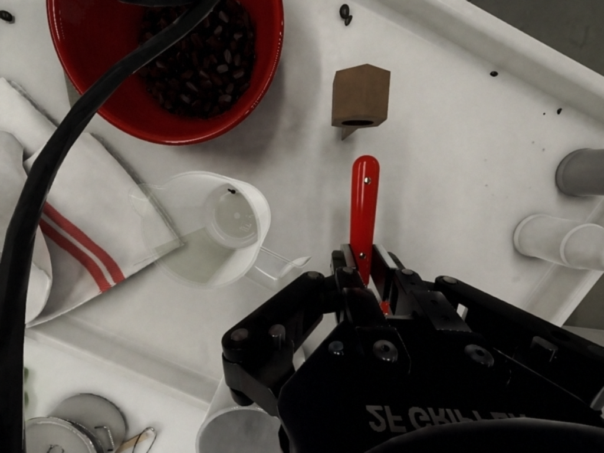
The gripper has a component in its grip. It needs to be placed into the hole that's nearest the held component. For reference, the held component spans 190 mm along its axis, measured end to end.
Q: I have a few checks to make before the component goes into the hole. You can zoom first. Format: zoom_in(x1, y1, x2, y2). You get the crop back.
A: zoom_in(280, 60, 470, 250)
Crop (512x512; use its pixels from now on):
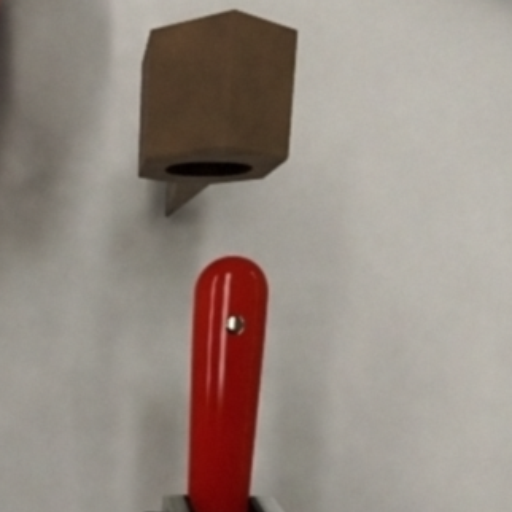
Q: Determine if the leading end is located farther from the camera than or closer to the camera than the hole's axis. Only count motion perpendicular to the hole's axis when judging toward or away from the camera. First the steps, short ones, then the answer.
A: Leading end at [233, 256], hole at [208, 169]
Gap along the axis ≈ 21.0 mm
Pushed straight in, it lands at [238, 162]
Its miss has a component of 5.4 px closer to the camera
Scale that way ≈ 1.03 px/mm
Offset = 5.4 / 1.03 = 5.2 mm
So: Closer
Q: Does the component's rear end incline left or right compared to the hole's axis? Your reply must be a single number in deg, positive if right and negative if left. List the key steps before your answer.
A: Leading end at [233, 256]
50 mm back along its center line: [219, 461]
If it were straight, that would be at [220, 460]
The difference has a component of 1.0 px left
At about 4.08 px/mm, that's 1.0 / 4.08 = 0.2 mm
Its rear end leans asin(0.2 / 50) = 0° that way
So: 0
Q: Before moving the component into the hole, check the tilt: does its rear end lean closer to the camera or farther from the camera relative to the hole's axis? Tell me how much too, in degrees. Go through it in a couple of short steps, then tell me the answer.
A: Leading end at [233, 256]
50 mm back along its center line: [219, 461]
If it were straight, that would be at [220, 460]
The difference has a component of 1.7 px closer to the camera
At about 0.77 px/mm, that's 1.7 / 0.77 = 2.2 mm
Its rear end leans asin(2.2 / 50) = 3° that way, so its leading end points farther from the camera
So: 3° closer
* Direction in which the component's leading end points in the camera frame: [0.03, -0.99, -0.14]
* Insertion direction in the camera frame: [0.01, -0.98, -0.19]
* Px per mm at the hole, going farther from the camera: 1.0
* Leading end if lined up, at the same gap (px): [203, 258]
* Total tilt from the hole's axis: 3°
